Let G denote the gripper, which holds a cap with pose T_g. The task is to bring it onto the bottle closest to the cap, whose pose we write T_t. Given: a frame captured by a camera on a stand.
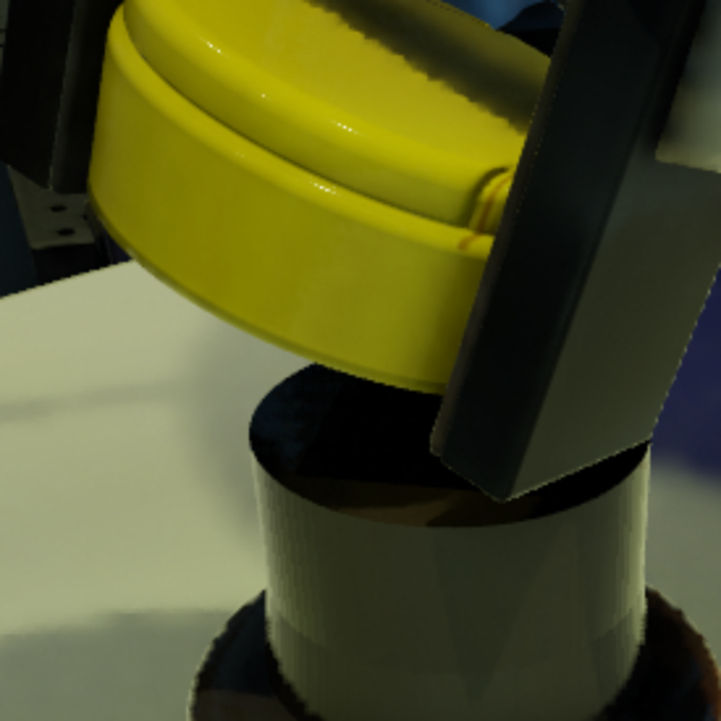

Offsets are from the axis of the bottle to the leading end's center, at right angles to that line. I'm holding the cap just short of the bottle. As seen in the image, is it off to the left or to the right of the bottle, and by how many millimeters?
To the left, 7.3 mm

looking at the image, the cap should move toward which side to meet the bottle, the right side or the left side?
the right side

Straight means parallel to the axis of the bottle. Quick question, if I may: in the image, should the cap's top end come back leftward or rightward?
It should come back 21° leftward.

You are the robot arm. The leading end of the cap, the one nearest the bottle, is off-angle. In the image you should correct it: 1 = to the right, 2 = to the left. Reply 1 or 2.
1

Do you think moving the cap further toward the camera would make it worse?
No

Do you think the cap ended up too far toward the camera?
No
